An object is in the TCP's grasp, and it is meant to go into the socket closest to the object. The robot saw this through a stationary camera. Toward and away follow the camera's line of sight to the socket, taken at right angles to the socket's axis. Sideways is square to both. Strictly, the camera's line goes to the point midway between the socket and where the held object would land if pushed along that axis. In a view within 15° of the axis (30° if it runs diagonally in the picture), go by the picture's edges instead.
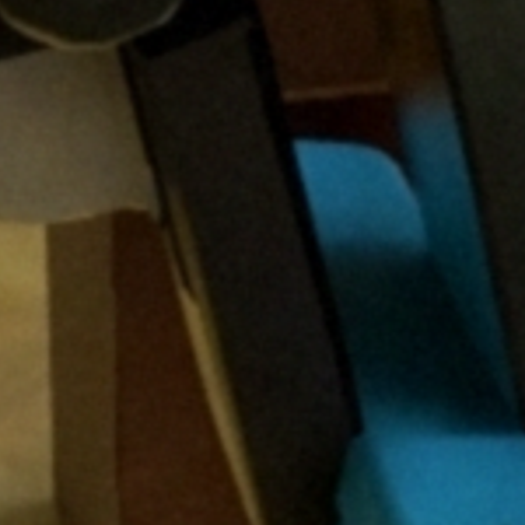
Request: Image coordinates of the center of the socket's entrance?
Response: [336, 158]

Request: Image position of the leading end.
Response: [290, 196]

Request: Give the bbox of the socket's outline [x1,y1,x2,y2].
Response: [246, 89, 426, 227]

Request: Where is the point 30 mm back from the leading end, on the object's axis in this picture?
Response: [407, 439]

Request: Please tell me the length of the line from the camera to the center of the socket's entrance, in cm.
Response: 21.6 cm

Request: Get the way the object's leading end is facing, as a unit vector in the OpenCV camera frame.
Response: [-0.22, -0.49, 0.85]

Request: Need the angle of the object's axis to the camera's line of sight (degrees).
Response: 31°

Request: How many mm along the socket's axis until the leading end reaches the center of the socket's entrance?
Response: 7.3 mm

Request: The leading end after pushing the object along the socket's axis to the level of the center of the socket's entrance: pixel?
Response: [264, 145]

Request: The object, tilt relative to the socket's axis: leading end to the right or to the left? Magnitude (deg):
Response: 0°

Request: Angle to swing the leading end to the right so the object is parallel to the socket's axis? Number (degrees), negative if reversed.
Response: 0

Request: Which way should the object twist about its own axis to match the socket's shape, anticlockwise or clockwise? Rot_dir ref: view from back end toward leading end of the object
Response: Anticlockwise

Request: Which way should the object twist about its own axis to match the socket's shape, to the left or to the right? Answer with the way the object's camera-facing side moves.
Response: Left

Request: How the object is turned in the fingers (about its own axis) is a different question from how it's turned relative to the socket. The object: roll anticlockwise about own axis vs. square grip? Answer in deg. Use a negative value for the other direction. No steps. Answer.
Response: -23

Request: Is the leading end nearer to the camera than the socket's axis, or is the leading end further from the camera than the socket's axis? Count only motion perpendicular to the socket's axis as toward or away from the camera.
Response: Nearer

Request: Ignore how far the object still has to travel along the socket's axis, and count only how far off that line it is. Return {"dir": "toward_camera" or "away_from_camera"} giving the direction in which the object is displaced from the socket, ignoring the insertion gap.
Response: {"dir": "toward_camera"}

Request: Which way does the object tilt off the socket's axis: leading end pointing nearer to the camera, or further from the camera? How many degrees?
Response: 0°

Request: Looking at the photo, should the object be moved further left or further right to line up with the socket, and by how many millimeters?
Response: Further right, 3.9 mm

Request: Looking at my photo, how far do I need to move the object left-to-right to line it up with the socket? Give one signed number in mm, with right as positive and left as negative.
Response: +3.9 mm
